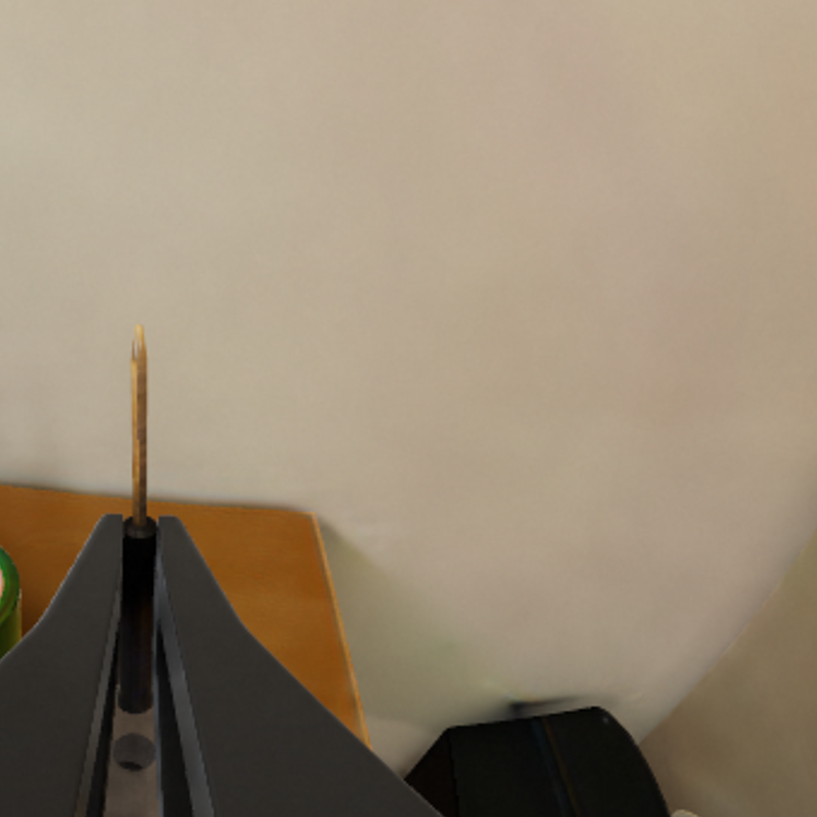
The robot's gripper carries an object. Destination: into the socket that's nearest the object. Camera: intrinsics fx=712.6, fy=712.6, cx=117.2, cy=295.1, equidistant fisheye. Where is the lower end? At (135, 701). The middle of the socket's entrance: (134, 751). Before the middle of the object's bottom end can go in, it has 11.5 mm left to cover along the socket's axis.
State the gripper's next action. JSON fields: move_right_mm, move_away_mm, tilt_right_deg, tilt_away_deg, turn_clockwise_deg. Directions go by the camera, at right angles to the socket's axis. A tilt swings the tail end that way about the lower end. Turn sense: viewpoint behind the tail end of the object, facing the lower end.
{"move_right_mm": 1.9, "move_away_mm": -5.4, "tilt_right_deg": 6, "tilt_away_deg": -4, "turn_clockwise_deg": 0}
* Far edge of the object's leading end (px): (138, 686)
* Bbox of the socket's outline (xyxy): [111, 733, 156, 770]
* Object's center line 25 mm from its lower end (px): (137, 617)
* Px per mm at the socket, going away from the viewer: 4.2
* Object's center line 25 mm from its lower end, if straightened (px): (150, 627)
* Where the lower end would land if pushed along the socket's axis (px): (129, 728)
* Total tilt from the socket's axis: 7°
